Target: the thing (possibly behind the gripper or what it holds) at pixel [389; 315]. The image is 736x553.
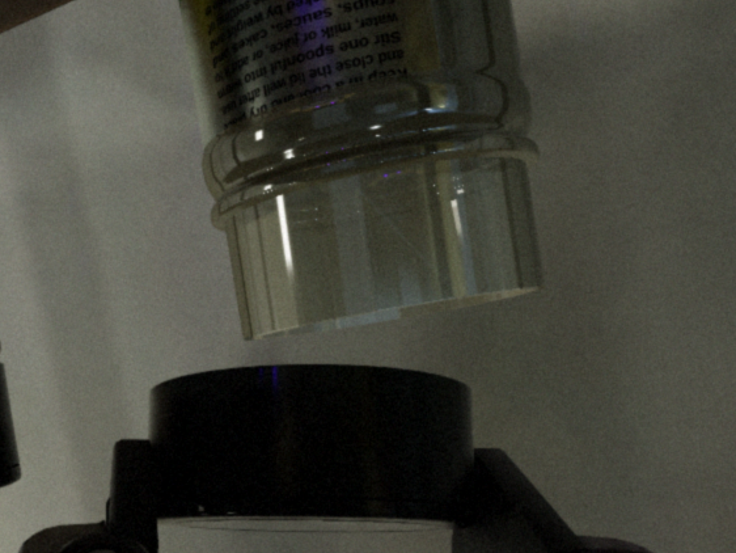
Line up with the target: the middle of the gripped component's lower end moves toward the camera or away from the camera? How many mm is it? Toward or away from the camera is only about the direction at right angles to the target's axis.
Can't tell exactly from this view: somewhere between 1.0 mm toward and 15.0 mm away. I'd look again from closer, or from another side.

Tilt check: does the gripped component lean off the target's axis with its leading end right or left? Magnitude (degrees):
right, 8°

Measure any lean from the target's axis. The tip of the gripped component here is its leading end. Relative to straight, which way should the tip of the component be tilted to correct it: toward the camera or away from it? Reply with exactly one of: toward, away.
toward

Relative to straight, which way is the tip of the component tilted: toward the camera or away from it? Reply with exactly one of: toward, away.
away

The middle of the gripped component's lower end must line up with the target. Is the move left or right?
right

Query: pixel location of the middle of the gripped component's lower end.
(306, 396)

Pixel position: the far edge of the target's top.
(384, 321)

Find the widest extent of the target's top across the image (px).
290 px

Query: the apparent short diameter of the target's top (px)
12 px

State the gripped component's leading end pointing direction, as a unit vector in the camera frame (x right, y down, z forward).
[0.02, -0.99, 0.16]

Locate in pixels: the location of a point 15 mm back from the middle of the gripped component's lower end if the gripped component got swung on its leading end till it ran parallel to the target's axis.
(320, 482)

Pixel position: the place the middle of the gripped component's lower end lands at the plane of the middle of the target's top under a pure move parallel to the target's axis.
(296, 331)
